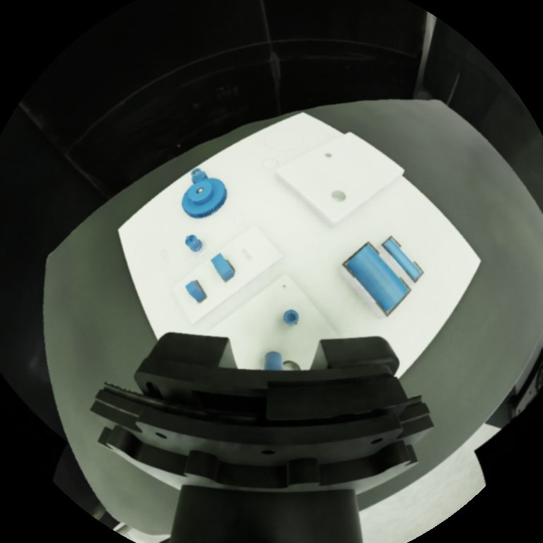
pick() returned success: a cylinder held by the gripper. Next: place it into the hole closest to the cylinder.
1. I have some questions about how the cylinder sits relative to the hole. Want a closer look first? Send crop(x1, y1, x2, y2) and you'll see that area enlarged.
crop(230, 300, 330, 400)
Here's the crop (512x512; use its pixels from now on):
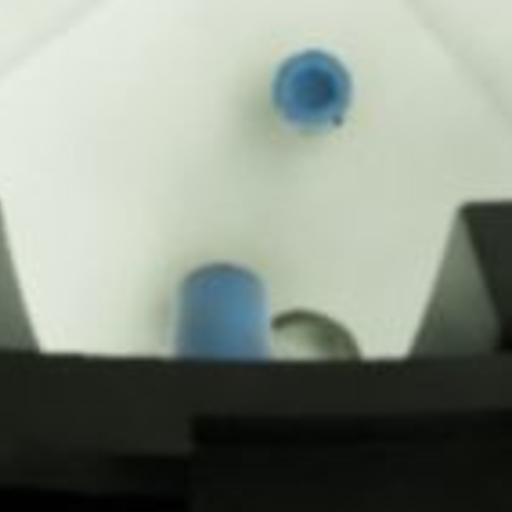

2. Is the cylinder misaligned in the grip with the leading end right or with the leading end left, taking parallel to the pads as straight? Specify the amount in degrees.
0 deg

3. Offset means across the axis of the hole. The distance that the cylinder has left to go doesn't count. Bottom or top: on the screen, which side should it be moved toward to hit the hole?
bottom

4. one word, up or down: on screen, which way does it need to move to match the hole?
down

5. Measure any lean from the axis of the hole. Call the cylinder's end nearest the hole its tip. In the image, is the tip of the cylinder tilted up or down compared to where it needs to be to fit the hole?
up

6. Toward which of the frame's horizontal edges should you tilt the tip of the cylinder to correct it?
Toward the bottom edge

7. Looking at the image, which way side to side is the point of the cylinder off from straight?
Left

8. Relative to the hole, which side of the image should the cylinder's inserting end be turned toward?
Right

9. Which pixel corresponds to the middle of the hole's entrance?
(301, 370)

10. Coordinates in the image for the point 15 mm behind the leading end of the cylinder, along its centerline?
(220, 351)

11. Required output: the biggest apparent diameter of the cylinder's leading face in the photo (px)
95 px

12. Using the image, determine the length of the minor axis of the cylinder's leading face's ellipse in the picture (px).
77 px

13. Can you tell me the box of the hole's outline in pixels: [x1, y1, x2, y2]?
[252, 323, 349, 416]

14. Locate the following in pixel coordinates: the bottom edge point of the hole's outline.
(301, 416)

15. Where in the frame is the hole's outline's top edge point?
(301, 323)

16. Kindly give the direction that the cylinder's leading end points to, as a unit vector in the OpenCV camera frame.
[0.02, -0.16, 0.99]

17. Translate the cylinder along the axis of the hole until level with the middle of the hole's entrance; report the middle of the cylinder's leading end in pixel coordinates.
(226, 298)

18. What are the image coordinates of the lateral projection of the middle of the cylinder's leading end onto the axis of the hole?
(299, 376)

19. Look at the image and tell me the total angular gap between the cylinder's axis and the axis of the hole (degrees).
28 deg
